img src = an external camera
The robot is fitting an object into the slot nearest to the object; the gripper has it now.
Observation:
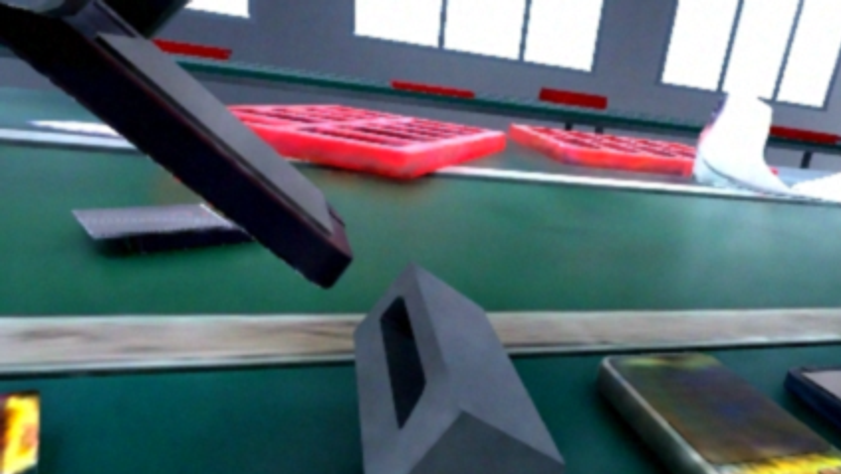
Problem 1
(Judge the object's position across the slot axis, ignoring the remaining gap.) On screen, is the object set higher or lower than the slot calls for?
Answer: higher
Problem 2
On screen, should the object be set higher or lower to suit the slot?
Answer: lower
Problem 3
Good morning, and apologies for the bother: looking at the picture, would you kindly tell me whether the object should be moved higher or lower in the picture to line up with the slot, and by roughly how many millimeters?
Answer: Lower, by 13.6 mm
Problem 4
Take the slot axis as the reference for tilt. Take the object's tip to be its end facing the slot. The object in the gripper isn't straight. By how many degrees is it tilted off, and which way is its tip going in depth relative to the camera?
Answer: 3°, tip away from the camera
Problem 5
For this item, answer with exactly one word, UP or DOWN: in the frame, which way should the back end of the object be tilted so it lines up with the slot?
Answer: DOWN
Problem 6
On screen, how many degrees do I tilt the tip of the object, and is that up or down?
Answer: 8°, up
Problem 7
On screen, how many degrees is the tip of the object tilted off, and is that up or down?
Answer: 8°, down
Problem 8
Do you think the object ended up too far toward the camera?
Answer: No
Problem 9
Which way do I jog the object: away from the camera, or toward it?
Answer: toward
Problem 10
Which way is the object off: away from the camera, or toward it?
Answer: away
